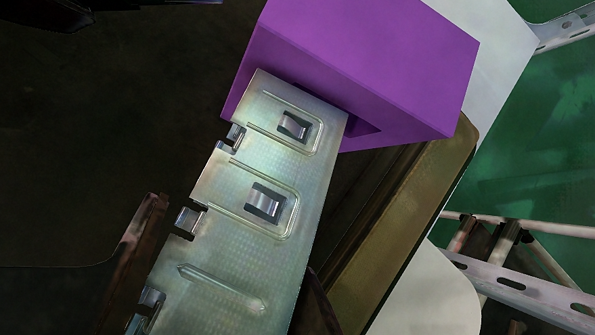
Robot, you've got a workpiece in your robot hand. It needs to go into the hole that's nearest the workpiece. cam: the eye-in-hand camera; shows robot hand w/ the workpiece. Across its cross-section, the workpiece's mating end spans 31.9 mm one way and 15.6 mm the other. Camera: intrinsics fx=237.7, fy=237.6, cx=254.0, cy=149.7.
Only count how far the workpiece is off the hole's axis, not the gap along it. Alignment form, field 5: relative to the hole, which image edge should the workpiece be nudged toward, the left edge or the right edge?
Right edge
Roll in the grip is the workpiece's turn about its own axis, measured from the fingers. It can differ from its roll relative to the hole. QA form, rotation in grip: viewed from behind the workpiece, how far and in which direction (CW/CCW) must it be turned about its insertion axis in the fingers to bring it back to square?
14° CW
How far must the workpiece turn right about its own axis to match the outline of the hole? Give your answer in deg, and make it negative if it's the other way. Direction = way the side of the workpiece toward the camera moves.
+7
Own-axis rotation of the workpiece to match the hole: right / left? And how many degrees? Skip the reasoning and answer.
Right, 7 degrees
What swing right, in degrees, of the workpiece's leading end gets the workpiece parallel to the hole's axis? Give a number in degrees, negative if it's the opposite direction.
+1
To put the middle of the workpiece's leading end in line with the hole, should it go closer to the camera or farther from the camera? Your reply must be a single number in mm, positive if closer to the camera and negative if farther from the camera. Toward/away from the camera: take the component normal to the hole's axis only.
-8.3
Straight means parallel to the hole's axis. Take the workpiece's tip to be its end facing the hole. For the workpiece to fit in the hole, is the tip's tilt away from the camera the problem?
Yes
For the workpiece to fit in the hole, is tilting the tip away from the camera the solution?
No
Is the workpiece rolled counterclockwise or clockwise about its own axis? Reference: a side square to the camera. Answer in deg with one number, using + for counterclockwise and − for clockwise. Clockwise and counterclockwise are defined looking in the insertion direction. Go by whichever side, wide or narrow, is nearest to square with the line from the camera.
-8
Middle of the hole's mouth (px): (325, 113)
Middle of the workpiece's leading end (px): (296, 99)
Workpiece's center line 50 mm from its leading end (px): (231, 249)
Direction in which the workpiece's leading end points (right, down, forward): [0.40, -0.84, 0.37]
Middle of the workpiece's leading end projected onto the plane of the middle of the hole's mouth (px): (299, 92)
